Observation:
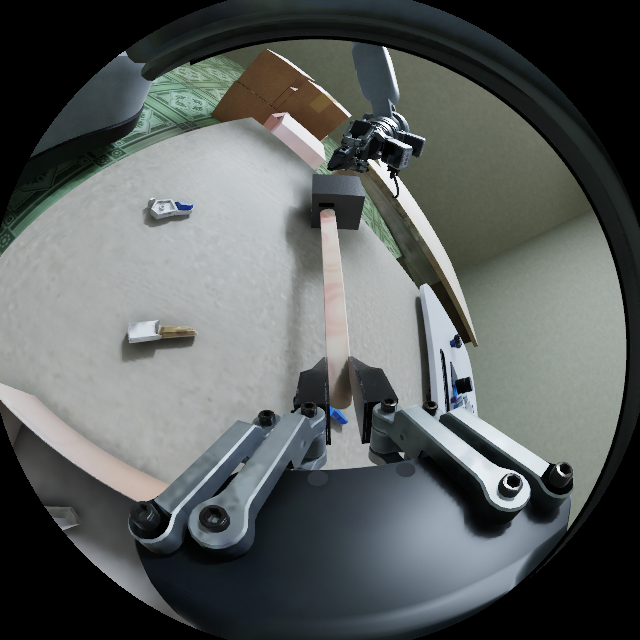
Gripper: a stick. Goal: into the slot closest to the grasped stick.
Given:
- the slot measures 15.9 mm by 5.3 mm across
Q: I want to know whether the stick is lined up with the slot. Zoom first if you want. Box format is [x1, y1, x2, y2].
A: [270, 180, 370, 280]
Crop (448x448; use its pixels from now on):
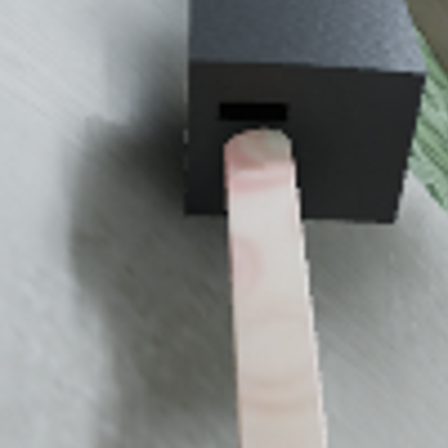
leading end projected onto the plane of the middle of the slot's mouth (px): (255, 117)
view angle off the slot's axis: 33.9°
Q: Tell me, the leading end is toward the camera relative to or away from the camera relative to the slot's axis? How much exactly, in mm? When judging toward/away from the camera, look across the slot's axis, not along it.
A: 1.7 mm away
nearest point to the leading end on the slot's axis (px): (254, 129)
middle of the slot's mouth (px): (253, 111)
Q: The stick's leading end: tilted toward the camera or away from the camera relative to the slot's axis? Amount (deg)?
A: 2.1° away
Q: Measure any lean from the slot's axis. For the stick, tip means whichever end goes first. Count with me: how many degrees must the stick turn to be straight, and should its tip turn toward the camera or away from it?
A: 2.1 degrees, toward the camera.
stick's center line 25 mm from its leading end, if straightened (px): (261, 203)
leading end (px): (256, 135)
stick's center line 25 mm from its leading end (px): (262, 200)
